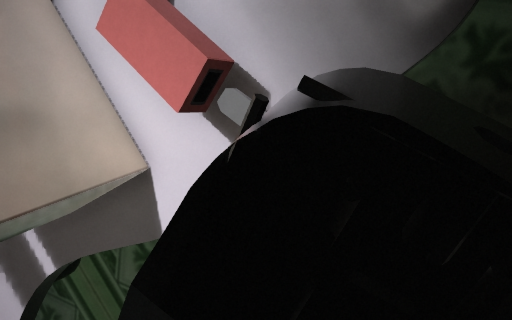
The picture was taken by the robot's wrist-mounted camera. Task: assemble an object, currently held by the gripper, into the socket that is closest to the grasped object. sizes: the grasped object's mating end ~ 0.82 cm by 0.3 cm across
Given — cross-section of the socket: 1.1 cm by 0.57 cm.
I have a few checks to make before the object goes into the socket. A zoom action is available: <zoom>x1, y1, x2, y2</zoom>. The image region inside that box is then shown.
<zoom>160, 30, 260, 130</zoom>
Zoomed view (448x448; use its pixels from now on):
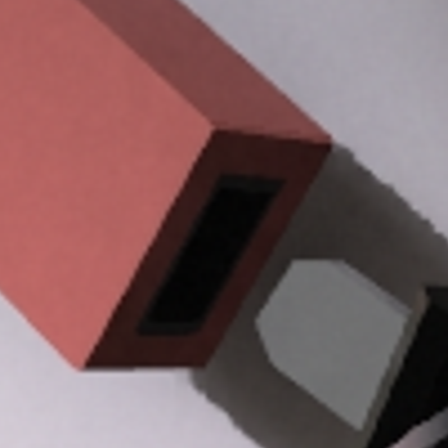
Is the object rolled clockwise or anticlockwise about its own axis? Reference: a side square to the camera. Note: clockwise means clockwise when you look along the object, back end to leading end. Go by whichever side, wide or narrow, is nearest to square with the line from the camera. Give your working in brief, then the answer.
Across its leading end, its midline runs from (256, 333) to (302, 249)
Square to the camera, that would run from (250, 331) to (308, 251)
So it's rolled about 18° anticlockwise
So: anticlockwise
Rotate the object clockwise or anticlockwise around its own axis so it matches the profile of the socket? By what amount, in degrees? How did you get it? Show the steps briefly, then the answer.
Across its leading end, its midline runs from (256, 333) to (302, 249)
Matched to the socket, that would run from (258, 333) to (300, 249)
So it's rolled about 4° clockwise
So: anticlockwise, 4°
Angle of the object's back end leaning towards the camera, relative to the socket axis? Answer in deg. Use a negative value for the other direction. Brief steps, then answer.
If it were straight, the object would be seen about 60° from end-on
It's seen about 64° from end-on
Its back end leans 64 - 60 = 4° further from the camera, so its leading end points nearer to the camera
So: -4
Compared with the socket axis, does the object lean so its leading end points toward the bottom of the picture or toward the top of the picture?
down
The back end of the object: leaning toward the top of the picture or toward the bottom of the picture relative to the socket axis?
up
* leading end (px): (279, 291)
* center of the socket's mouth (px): (208, 257)
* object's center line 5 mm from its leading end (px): (334, 332)
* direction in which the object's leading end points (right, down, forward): [-0.75, -0.59, 0.31]
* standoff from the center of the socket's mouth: 5.9 mm
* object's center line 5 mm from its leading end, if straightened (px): (327, 337)
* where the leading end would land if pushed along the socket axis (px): (224, 238)
